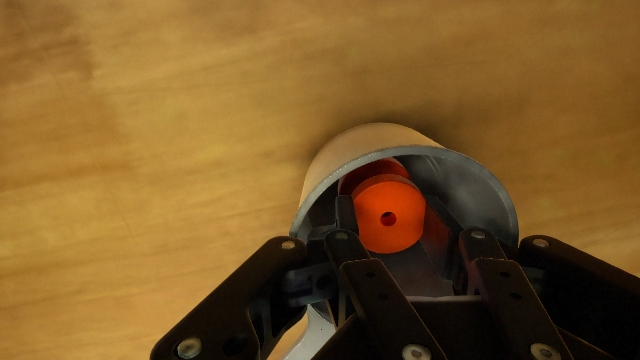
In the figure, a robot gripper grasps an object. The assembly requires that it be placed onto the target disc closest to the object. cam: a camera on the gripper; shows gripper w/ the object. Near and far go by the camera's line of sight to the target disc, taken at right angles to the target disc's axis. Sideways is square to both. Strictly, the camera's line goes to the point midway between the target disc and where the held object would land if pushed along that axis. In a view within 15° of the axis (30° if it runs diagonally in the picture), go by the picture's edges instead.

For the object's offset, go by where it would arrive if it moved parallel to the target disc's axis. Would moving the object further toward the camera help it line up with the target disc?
Yes
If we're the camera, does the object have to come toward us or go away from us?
toward us
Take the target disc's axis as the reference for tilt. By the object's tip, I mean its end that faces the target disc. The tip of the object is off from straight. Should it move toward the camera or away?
toward
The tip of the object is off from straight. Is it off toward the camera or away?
away
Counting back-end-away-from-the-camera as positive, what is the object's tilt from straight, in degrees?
-3 degrees
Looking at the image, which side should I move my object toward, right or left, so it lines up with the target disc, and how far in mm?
Left, 0.9 mm
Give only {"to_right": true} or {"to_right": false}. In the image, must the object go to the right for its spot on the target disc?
{"to_right": false}
